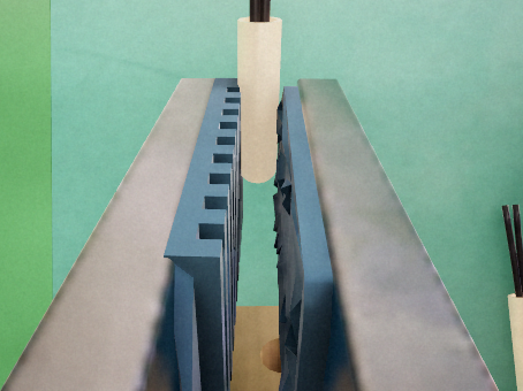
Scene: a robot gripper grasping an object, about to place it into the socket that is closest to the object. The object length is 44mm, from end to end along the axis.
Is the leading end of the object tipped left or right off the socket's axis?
Left
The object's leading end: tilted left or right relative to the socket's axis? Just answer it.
Left
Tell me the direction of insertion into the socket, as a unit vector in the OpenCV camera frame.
[0.06, 0.92, 0.38]
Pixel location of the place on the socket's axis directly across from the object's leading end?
(279, 202)
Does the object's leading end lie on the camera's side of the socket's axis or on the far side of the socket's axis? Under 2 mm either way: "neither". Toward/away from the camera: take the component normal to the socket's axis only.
Far side
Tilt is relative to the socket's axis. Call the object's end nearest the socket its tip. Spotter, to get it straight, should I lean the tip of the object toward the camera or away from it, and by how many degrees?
Toward the camera, 4°
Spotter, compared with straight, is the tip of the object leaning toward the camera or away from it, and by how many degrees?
Away from the camera, 4°
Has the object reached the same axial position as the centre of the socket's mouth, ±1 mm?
No
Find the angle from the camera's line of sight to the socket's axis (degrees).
47
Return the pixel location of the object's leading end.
(257, 177)
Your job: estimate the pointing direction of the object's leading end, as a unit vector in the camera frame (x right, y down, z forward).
[0.01, 0.90, 0.44]
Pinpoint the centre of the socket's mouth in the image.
(283, 354)
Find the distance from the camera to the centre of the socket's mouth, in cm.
7.9 cm
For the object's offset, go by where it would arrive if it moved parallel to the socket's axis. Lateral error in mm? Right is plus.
-3 mm
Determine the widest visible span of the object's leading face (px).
37
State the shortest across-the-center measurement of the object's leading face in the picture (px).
16
